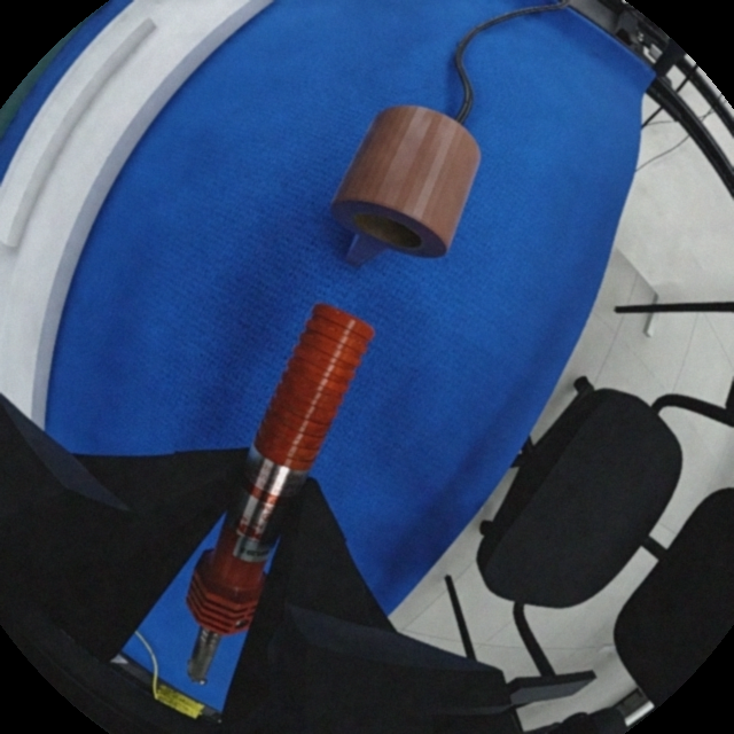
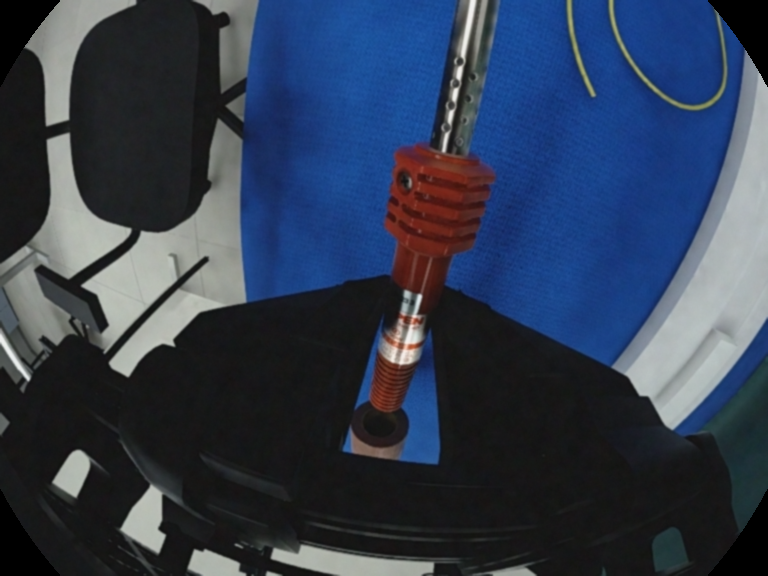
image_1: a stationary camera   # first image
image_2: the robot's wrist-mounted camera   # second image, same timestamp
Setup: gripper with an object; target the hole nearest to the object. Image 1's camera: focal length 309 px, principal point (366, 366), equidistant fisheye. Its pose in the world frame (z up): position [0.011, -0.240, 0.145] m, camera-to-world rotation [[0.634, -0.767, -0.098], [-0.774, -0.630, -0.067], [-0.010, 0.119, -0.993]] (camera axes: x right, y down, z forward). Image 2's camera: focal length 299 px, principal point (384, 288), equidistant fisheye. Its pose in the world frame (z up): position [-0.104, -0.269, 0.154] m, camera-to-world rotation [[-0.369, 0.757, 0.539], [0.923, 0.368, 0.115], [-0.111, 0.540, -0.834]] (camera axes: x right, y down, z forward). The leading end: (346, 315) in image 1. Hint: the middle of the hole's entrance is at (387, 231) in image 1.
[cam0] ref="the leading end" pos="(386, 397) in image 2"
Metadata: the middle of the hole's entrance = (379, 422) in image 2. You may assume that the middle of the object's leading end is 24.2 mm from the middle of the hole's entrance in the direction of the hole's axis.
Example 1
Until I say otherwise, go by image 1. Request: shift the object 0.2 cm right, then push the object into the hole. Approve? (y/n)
No. Swing the object's back end 5 degrees right and 5 degrees farther from the camera, pivoting on its leading end. Then make that move, and slide it straight in.
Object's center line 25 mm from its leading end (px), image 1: (303, 405)
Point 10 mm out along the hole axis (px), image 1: (373, 266)
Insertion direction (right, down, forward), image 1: [0.36, -0.93, -0.11]
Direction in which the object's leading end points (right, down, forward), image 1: [0.43, -0.90, -0.03]
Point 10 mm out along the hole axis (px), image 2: (381, 412)
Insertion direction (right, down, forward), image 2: [-0.06, 0.83, 0.55]
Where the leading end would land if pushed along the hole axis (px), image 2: (383, 422)
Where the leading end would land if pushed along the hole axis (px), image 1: (380, 229)
